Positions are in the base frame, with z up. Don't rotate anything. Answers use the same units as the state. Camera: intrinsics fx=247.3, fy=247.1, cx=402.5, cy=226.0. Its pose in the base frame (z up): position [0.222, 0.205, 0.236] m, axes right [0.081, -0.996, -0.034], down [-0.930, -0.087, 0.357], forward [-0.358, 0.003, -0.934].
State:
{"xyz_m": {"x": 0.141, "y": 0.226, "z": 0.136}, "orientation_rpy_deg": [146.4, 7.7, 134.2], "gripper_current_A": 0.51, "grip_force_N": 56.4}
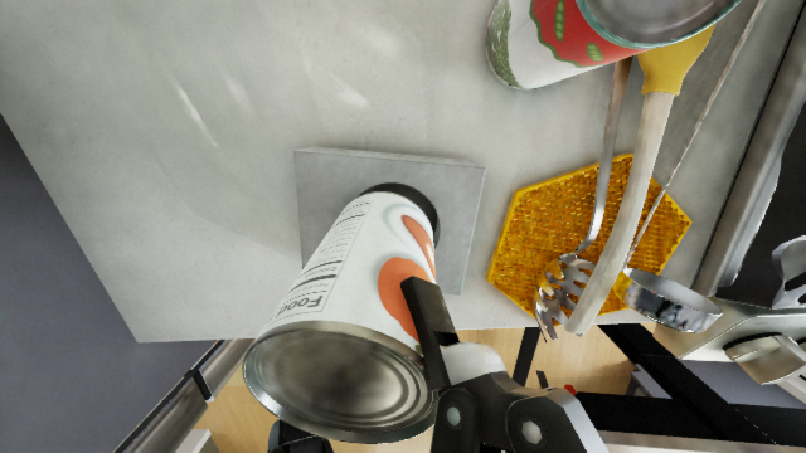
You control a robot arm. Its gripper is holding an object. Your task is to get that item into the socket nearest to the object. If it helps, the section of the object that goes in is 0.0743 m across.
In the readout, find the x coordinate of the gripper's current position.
0.141 m

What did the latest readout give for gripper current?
0.51 A
